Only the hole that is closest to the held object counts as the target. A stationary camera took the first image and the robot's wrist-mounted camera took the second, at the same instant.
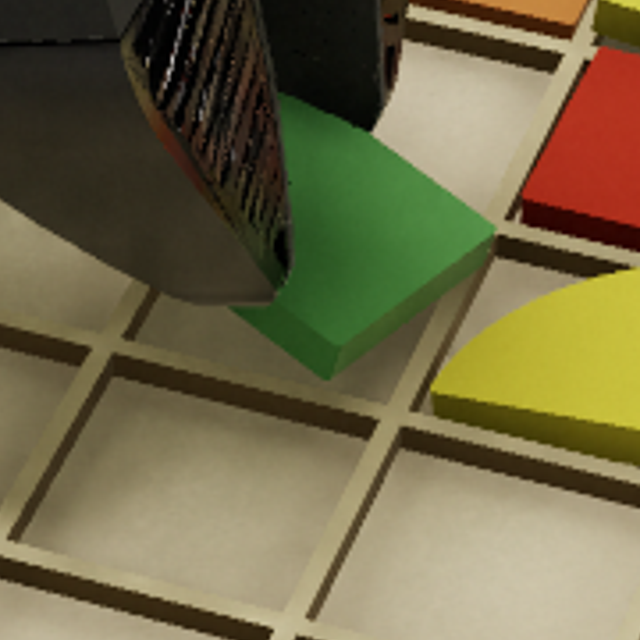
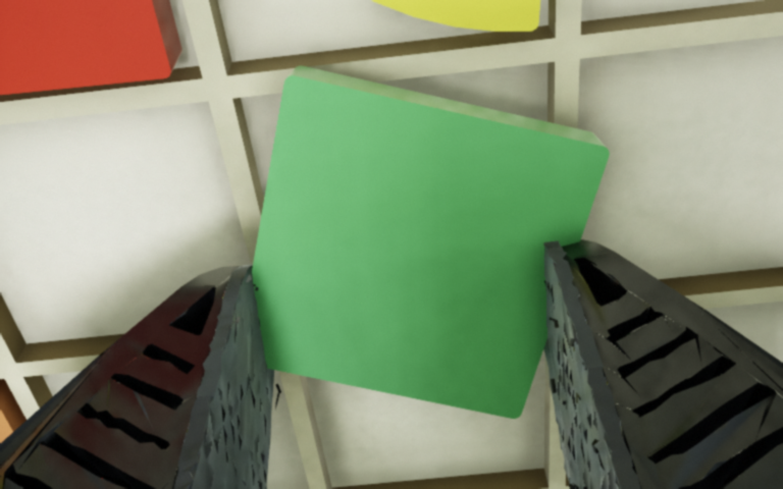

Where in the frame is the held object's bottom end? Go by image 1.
(305, 244)

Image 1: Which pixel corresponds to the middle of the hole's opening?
(301, 282)

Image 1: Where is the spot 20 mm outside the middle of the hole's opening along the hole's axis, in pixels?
(303, 127)

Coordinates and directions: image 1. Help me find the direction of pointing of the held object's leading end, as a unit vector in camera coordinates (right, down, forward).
[-0.23, 0.70, 0.67]

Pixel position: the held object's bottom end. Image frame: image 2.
(412, 240)

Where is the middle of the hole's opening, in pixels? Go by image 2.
(407, 213)

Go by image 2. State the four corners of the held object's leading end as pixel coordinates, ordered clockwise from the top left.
(294, 63), (598, 133), (513, 391), (246, 336)

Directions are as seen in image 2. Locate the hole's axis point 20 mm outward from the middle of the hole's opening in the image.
(418, 356)

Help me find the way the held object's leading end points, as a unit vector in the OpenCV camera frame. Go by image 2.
[0.02, -0.37, 0.93]

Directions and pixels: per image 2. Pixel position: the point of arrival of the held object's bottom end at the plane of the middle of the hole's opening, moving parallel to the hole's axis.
(409, 208)

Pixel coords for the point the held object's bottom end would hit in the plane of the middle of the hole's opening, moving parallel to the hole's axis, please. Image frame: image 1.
(305, 286)

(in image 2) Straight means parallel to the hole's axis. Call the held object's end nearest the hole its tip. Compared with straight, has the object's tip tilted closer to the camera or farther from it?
Farther from the camera.

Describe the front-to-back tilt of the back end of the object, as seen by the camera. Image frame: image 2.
Leaning toward the camera

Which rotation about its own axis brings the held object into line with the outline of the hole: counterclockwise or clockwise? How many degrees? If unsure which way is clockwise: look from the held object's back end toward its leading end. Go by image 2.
counterclockwise, 18.7 degrees

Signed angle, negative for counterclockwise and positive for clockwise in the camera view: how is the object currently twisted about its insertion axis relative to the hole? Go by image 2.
18.7°

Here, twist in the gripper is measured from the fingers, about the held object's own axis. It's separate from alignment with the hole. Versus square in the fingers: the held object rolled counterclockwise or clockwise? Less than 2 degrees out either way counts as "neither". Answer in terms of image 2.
clockwise

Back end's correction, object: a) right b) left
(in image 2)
a

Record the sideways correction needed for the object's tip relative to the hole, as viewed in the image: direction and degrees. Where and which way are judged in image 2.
Left, 1.7°

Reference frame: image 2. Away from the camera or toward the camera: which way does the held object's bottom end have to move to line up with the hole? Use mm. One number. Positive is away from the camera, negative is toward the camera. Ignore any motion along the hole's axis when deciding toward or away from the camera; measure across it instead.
0.6
